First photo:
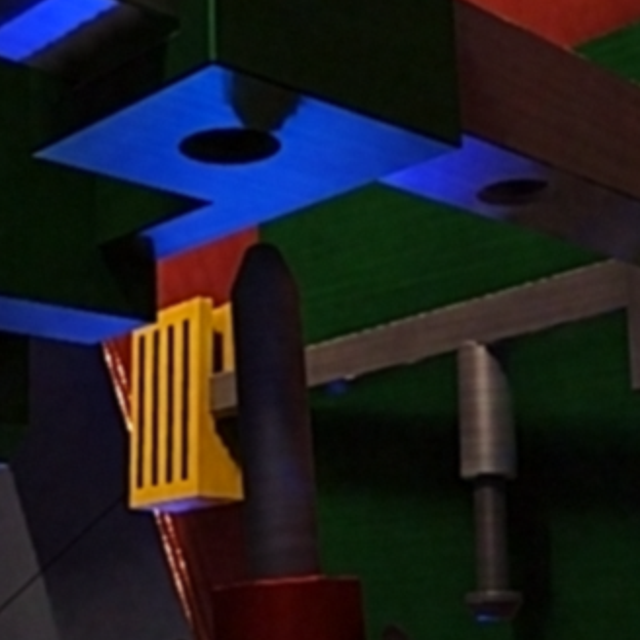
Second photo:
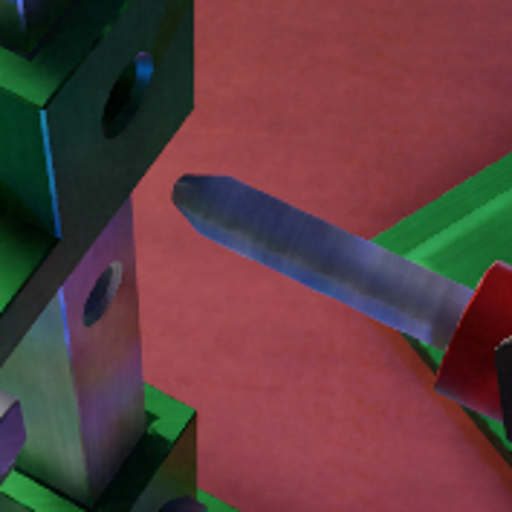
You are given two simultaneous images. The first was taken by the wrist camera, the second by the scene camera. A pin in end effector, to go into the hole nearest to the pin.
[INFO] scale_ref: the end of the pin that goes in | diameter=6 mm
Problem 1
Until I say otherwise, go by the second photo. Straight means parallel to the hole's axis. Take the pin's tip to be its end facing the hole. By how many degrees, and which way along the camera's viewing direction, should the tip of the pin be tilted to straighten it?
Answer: 2° away from the camera
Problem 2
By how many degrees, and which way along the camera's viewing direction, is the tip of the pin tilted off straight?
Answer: 2° toward the camera
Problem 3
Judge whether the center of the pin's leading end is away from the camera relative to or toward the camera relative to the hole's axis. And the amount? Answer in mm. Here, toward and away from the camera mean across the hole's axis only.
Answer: 3.7 mm away
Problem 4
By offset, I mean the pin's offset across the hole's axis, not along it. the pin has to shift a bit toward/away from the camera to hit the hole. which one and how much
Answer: toward, 3.7 mm
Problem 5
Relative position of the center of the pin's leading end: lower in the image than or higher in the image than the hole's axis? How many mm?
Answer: 5.3 mm lower
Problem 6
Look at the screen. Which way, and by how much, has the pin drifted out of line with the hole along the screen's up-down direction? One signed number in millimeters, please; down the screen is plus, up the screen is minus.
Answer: +5.3 mm
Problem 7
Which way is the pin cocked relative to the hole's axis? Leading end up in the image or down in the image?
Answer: Down
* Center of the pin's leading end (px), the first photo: x=261, y=246
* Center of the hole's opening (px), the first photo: x=229, y=144
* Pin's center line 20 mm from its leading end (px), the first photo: x=278, y=475
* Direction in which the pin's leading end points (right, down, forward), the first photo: [-0.07, -0.97, 0.24]
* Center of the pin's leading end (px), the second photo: x=176, y=187
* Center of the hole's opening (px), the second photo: x=124, y=95
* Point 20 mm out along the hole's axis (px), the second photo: x=318, y=192
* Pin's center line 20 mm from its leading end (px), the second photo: x=372, y=280
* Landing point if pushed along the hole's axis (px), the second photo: x=110, y=153
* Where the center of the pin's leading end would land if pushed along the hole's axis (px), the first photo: x=258, y=168
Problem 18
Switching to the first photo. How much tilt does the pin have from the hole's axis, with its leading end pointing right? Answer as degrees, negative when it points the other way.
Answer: -2
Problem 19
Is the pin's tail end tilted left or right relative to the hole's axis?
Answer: Right
